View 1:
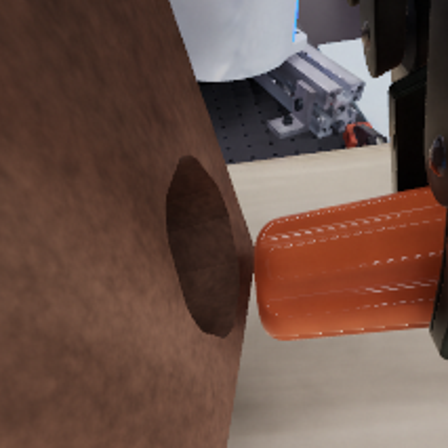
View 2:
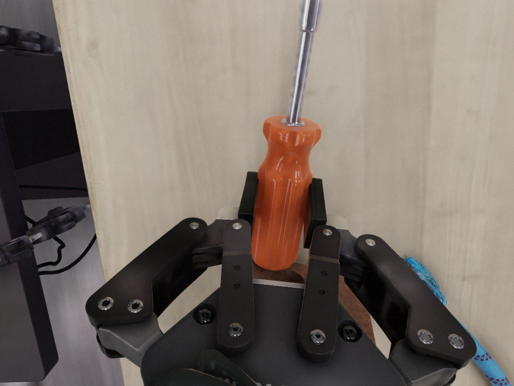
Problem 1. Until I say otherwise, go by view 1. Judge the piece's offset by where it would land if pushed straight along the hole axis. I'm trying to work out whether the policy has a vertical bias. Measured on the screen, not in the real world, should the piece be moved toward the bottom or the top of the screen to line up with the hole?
Top
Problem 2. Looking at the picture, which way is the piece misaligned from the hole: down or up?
Down
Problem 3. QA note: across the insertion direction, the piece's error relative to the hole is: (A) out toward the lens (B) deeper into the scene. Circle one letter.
B
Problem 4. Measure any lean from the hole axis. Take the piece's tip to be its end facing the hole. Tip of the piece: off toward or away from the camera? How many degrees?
Toward, 9.1°
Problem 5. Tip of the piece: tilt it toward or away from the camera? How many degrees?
Away, 9.1°
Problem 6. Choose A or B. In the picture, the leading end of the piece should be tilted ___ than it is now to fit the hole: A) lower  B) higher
A
